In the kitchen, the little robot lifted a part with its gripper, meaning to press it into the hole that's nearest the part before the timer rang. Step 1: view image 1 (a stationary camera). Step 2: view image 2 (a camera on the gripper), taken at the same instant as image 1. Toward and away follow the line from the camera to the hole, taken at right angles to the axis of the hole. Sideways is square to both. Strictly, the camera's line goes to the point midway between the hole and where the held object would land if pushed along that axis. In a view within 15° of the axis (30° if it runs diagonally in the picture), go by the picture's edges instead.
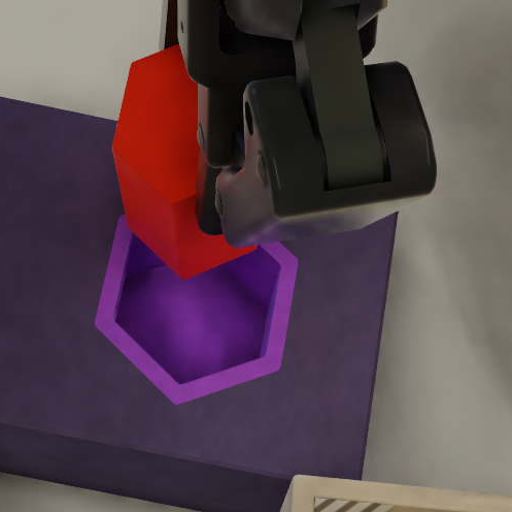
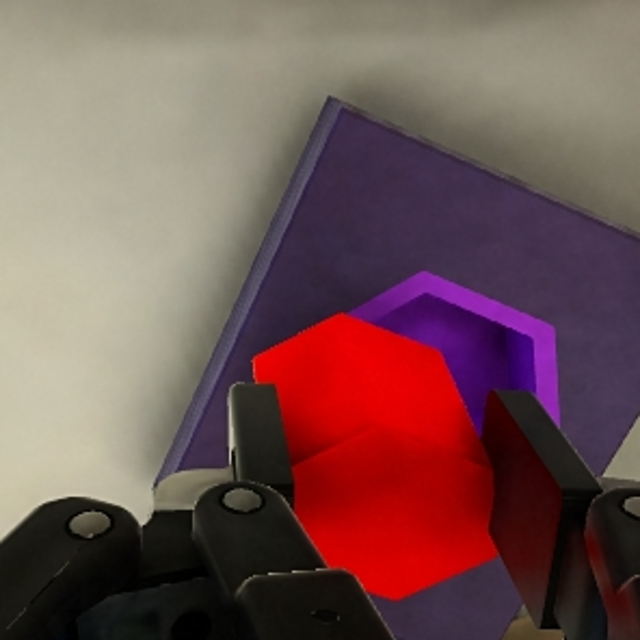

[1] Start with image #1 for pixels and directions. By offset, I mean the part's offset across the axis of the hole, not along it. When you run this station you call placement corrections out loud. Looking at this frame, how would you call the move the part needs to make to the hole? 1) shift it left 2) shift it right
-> 2
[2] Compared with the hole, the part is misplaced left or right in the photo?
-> Left
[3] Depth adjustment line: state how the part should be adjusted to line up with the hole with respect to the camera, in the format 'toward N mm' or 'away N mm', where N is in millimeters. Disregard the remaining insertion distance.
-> toward 18.1 mm
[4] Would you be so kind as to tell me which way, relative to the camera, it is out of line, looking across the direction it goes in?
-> Away from the camera
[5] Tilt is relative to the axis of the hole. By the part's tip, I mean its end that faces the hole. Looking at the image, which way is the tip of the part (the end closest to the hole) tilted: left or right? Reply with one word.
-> right
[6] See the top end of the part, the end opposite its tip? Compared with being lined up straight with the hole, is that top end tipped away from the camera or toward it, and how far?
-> Toward the camera, 6 degrees.
